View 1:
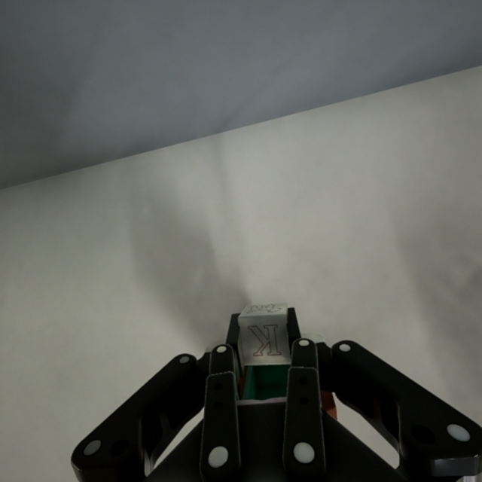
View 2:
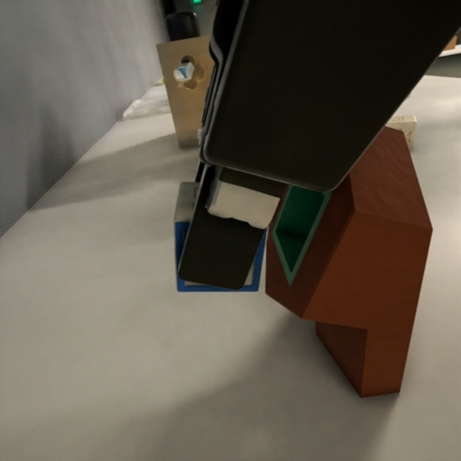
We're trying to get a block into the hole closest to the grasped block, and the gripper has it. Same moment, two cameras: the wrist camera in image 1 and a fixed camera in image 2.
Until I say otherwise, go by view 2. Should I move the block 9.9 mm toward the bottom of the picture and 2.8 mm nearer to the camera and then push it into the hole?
Not yet. That move goes the wrong way. Tilt the block's back end 11° toward the top of the picture and 4° nearer to the camera, pivoting on its leading end. Turn it 3° anticlockwise, as seen from its back end. Move the block 9.9 mm toward the top of the picture and 2.8 mm nearer to the camera. Then guide it straight in.
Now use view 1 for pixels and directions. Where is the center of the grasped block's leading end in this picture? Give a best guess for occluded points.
[269, 354]
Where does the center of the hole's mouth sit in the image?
[274, 381]
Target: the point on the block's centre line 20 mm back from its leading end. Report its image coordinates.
[266, 324]
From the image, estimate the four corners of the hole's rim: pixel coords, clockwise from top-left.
[252, 365], [297, 364], [301, 400], [247, 401]
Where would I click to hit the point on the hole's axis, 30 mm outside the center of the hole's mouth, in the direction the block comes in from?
[268, 338]
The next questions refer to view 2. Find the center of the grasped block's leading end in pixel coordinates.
[258, 235]
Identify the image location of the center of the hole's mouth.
[295, 216]
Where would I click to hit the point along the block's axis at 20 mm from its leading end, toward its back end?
[205, 235]
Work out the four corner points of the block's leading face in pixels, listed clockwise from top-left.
[256, 182], [270, 221], [259, 293], [249, 245]
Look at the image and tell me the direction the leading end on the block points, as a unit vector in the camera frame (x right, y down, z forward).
[1.00, 0.01, 0.09]
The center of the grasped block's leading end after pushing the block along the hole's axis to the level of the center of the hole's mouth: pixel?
[287, 241]
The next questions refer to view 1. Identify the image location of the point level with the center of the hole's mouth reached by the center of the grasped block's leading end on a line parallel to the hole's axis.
[272, 370]
